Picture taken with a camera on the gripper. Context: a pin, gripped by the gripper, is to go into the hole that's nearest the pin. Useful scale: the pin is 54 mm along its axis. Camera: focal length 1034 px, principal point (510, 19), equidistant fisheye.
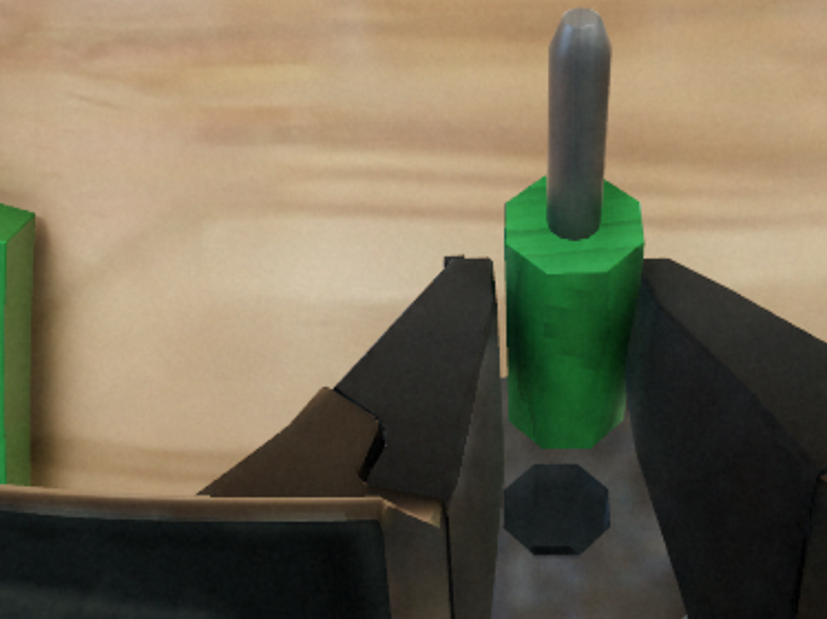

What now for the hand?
It's lined up and straight, so slide it straight in.

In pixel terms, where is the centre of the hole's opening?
(556, 508)

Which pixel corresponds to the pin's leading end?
(565, 402)

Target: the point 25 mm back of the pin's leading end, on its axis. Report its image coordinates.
(572, 261)

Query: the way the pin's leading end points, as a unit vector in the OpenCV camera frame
[0.01, 0.82, 0.57]

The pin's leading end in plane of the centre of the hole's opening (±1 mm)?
No

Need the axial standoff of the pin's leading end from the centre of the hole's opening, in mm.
29

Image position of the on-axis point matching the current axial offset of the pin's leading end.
(562, 401)

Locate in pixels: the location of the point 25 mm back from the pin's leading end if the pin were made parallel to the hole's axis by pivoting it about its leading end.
(573, 267)

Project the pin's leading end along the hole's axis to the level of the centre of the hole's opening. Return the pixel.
(558, 510)
